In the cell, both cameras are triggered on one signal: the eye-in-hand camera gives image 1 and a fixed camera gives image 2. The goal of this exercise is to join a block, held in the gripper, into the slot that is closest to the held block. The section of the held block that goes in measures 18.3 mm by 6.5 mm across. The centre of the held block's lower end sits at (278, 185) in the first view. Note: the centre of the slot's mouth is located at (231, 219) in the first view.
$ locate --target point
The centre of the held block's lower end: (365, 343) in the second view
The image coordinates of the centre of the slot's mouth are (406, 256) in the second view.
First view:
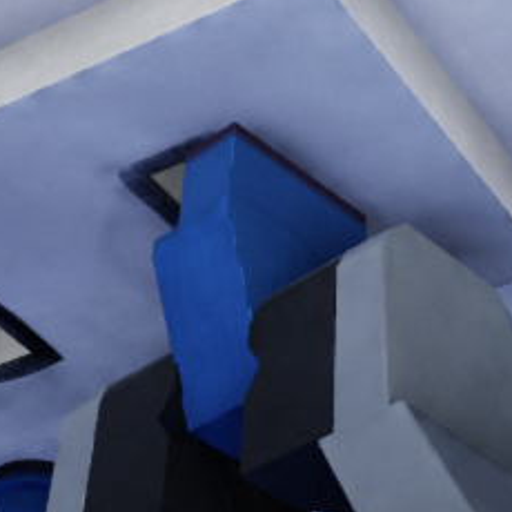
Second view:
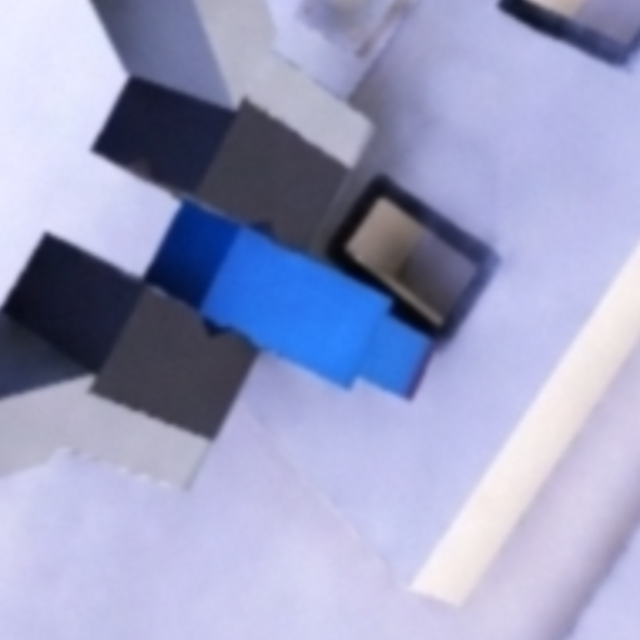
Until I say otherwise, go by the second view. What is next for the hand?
Roll the block 11 deg clockwise, as seen from its tail end. Shift the block 10.2 mm up in the image and 4.8 mm farther from the camera. Then slide it straight in.
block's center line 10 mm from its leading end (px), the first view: (274, 271)
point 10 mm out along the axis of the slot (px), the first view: (224, 301)
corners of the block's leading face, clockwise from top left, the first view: (185, 153), (234, 120), (366, 216), (317, 245)
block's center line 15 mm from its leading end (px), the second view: (272, 295)
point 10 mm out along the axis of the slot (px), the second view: (352, 221)
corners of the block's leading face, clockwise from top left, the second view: (324, 289), (439, 342), (411, 402), (298, 343)
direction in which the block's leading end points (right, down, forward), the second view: [0.59, 0.46, 0.67]
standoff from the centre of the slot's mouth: 4.0 mm
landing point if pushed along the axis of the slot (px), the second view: (388, 355)
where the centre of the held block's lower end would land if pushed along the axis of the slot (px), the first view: (279, 154)
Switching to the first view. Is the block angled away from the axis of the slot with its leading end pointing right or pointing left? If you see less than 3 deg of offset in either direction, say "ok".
ok
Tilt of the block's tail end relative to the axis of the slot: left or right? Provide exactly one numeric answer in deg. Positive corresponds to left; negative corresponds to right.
-1
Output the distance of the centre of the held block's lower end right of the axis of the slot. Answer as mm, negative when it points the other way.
+4.4
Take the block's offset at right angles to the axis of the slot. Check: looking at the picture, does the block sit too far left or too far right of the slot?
Too far right
